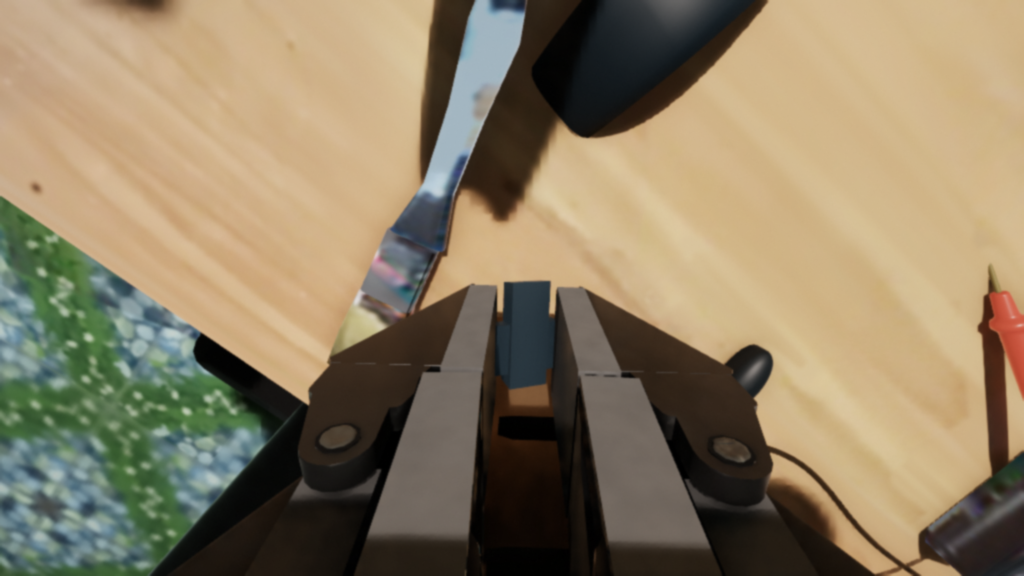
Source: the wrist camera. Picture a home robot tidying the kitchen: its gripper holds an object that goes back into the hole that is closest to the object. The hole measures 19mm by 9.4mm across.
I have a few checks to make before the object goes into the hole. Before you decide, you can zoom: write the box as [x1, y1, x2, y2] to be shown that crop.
[380, 230, 660, 510]
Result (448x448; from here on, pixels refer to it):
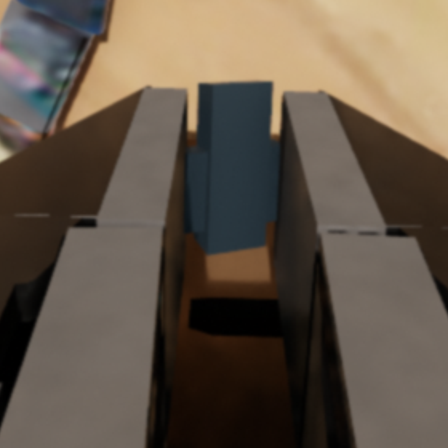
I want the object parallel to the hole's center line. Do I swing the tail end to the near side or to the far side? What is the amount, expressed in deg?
7 degrees to the near side
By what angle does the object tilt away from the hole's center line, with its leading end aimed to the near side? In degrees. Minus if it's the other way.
7
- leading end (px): [229, 244]
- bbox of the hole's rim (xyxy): [187, 297, 315, 337]
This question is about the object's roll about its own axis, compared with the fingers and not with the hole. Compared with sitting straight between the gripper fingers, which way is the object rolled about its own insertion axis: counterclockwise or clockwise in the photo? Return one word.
counterclockwise
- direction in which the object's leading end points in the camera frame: [-0.02, 0.98, 0.18]
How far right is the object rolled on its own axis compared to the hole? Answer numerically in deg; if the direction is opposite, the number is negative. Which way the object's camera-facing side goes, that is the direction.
25
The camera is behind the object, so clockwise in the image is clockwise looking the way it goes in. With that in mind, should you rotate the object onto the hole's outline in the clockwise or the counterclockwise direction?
Rotate it in the clockwise direction.
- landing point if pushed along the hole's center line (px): [227, 323]
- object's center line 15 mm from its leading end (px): [232, 143]
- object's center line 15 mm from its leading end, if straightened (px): [231, 147]
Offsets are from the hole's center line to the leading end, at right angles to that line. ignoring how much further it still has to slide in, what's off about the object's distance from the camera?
it's too close
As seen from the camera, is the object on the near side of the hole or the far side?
near
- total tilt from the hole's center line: 7 degrees
